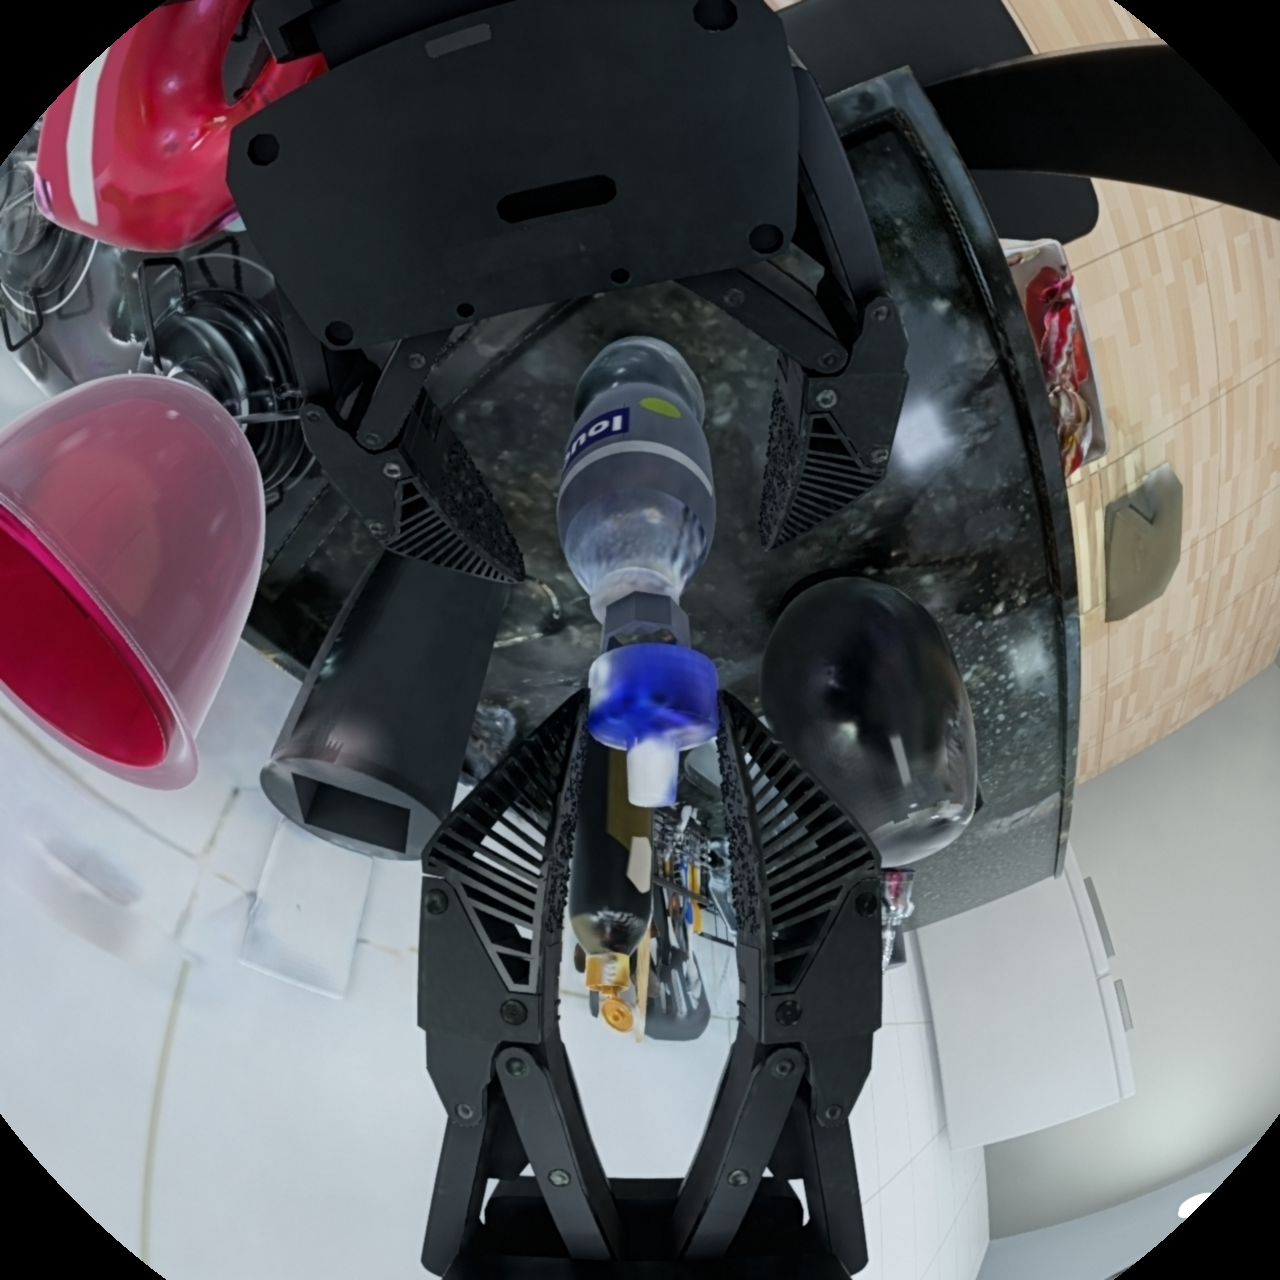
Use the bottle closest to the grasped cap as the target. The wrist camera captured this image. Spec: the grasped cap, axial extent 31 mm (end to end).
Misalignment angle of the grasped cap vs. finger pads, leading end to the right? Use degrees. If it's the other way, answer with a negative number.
0.3

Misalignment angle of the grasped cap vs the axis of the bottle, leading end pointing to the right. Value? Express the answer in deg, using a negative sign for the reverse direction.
1.0

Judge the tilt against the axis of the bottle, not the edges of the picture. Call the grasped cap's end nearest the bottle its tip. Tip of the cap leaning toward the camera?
Yes

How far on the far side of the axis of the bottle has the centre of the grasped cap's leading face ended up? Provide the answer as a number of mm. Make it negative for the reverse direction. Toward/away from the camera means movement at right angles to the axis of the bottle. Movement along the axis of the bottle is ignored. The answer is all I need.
-8.3

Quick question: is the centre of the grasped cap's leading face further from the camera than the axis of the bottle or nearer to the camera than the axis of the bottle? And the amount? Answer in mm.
nearer, 8.3 mm

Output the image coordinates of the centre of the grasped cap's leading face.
(653,673)

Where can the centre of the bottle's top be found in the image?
(644,654)

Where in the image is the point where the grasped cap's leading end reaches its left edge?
(590,672)

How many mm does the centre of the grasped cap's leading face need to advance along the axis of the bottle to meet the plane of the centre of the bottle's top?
14.4 mm

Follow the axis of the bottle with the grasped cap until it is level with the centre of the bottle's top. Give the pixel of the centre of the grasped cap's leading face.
(652,631)

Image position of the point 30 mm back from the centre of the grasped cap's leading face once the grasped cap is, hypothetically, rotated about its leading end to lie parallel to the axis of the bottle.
(655,783)
